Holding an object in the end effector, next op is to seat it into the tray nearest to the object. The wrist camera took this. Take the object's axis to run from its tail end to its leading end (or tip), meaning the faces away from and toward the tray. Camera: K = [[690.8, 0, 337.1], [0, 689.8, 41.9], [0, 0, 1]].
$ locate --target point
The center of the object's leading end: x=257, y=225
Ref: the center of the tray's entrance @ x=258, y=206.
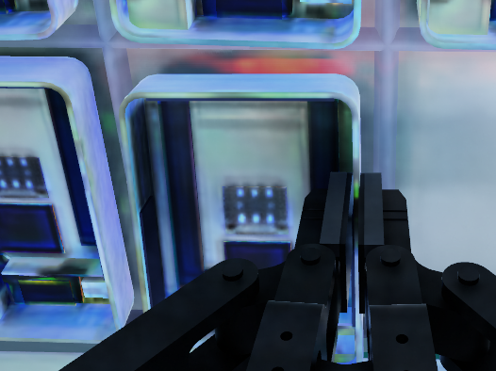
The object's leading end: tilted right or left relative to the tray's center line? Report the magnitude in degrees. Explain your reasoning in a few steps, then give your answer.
Leading end at x=257, y=225
10 mm back along its center line: x=252, y=242
If it were straight, that would be at x=252, y=247
The difference has a component of 1.4 px left
At about 3.21 px/mm, that's 1.4 / 3.21 = 0.4 mm
Its tail end leans asin(0.4 / 10) = 2° that way, so its leading end points right
So: 2° right
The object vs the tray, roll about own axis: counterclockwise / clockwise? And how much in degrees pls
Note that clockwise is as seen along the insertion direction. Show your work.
Across its leading end, its midline runs from x=157, y=224 to x=359, y=226
Matched to the tray, that would run from x=157, y=222 to x=359, y=228
So it's rolled about 1° counterclockwise
So: 1° counterclockwise
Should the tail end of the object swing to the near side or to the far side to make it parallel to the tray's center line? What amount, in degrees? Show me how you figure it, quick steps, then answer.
If it were straight, the object would be seen about 42° from end-on
It's seen about 33° from end-on
Its tail end leans 42 - 33 = 9° to the near side, so its leading end points to the far side
So: 9° to the far side
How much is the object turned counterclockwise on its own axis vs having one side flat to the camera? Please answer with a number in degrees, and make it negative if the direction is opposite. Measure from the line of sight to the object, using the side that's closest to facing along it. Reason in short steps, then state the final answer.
Across its leading end, its midline runs from x=157, y=224 to x=359, y=226
Square to the camera, that would run from x=159, y=196 to x=355, y=253
So it's rolled about 18° counterclockwise
So: 18
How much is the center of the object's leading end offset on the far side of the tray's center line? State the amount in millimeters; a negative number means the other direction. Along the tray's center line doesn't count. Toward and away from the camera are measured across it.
0.3
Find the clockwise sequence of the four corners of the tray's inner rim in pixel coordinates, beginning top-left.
x=111, y=47, x=383, y=50, x=377, y=335, x=160, y=328
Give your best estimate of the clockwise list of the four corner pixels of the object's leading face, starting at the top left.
x=140, y=72, x=357, y=72, x=361, y=360, x=172, y=356
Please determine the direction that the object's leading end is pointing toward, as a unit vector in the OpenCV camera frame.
[0.06, -0.29, 0.95]
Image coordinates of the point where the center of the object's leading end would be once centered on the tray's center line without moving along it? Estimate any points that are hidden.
x=254, y=223
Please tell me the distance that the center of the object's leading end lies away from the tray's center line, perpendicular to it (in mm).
1.2
